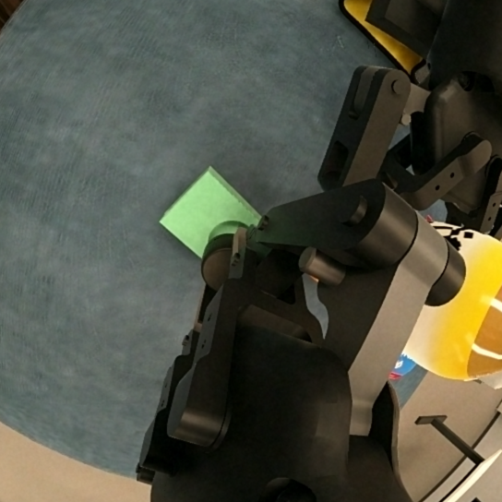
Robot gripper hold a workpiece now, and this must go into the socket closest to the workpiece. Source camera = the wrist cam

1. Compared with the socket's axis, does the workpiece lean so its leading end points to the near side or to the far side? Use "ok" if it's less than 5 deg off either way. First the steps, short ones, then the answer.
If it were straight, the workpiece would be seen about 28° from end-on
It's seen about 28° from end-on
Its rear end leans 28 - 28 = 0°
Final answer: ok
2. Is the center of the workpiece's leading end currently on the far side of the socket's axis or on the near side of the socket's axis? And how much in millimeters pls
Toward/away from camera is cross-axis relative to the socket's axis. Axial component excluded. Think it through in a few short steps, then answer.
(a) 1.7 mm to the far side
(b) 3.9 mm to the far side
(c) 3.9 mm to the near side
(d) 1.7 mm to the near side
Leading end at (228, 256), socket at (232, 243)
Gap along the axis ≈ 20.9 mm
Pushed straight in, it lands at (228, 240)
Its miss has a component of 2.4 px to the near side
Scale that way ≈ 1.43 px/mm
Offset = 2.4 / 1.43 = 1.7 mm
Final answer: d
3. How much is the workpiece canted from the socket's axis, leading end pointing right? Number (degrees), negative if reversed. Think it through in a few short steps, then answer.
Leading end at (228, 256)
10 mm back along its center line: (228, 265)
If it were straight, that would be at (229, 265)
The difference has a component of 0.3 px left
At about 1.89 px/mm, that's 0.3 / 1.89 = 0.2 mm
Its rear end leans asin(0.2 / 10) = 1° that way, so its leading end points right
Final answer: +1
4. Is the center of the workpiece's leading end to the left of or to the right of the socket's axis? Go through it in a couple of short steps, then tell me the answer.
Leading end at (228, 256), socket at (232, 243)
Gap along the axis ≈ 20.9 mm
Pushed straight in, it lands at (228, 240)
Its miss has a component of 3.1 px left
Scale that way ≈ 1.58 px/mm
Offset = 3.1 / 1.58 = 2.0 mm
Final answer: Left
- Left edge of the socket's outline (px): (207, 243)
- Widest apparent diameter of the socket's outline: 48 px
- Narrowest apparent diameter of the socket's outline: 44 px
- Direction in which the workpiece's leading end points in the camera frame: [-0.05, -0.43, 0.90]
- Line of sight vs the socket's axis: 25 deg
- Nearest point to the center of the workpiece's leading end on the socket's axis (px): (232, 259)
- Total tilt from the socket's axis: 1 deg
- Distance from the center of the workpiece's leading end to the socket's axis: 2.6 mm
